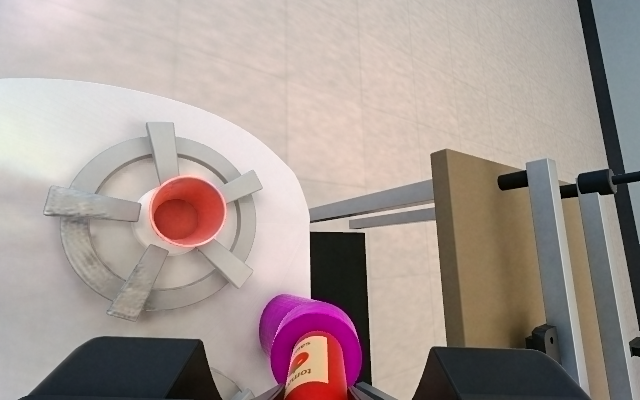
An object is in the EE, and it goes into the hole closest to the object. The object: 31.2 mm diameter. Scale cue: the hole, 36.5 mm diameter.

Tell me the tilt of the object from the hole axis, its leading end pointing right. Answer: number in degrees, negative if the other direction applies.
1
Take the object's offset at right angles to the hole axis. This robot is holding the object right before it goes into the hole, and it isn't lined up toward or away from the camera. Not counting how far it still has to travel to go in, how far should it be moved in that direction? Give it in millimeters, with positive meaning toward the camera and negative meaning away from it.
-12 mm
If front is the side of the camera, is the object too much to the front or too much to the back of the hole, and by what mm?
Too much to the front, 12 mm.
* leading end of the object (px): (317, 354)
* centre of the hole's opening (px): (316, 358)
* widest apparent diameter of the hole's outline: 53 px
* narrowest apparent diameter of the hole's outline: 53 px
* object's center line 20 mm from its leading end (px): (317, 373)
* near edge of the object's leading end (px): (318, 329)
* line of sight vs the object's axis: 27 degrees
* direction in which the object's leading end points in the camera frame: [0.01, 0.01, 1.00]
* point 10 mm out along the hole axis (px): (315, 366)
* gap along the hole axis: 19 mm
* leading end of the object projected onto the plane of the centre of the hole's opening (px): (317, 340)
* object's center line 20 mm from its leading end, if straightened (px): (317, 372)
